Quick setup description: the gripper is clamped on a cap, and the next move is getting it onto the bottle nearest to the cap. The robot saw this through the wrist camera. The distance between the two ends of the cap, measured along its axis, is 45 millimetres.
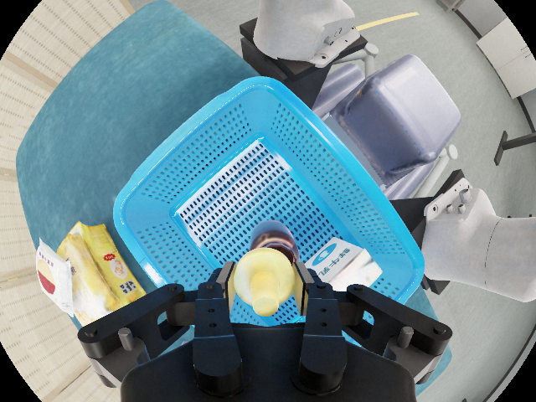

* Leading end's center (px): (264, 274)
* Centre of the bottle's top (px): (276, 265)
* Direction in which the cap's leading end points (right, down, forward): [-0.03, -0.05, 1.00]
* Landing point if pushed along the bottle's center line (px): (264, 265)
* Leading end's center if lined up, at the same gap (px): (277, 273)
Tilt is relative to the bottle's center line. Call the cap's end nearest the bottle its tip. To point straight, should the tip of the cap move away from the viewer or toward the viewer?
away
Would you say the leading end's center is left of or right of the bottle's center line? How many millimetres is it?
Left, 9.6 mm
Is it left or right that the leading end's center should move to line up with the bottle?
Right
